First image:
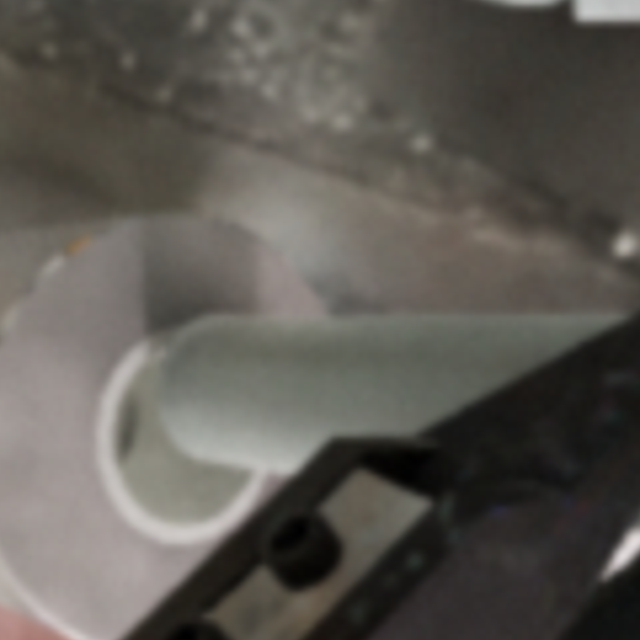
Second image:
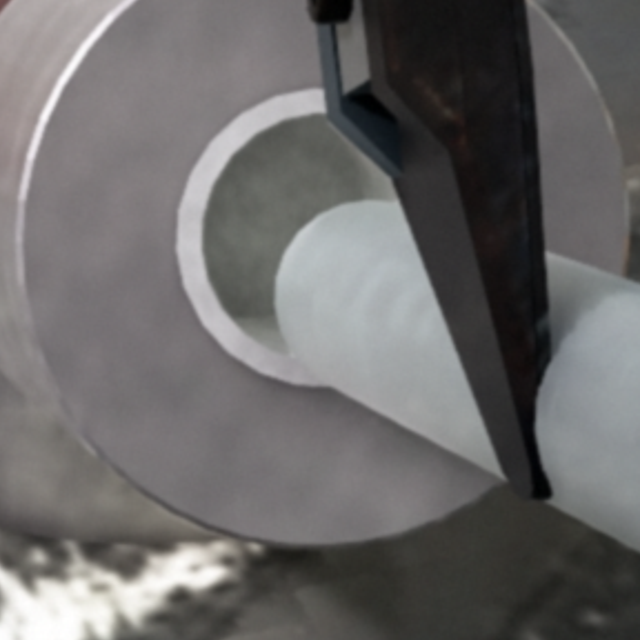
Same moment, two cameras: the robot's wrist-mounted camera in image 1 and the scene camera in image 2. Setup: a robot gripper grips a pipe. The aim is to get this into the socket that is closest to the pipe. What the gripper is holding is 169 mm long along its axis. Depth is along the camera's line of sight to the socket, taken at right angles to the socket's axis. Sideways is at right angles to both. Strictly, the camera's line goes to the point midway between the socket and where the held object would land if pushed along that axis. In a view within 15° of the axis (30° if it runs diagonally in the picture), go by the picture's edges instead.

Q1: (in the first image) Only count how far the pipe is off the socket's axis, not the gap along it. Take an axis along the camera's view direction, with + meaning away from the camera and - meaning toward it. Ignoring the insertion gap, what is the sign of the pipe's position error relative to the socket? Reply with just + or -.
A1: +
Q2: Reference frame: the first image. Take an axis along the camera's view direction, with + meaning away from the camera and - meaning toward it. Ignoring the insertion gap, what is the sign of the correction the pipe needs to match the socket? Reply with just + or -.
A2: -
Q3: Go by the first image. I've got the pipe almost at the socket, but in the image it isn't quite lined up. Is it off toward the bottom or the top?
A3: top
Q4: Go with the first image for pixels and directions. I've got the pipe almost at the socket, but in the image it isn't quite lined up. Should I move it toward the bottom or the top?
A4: bottom
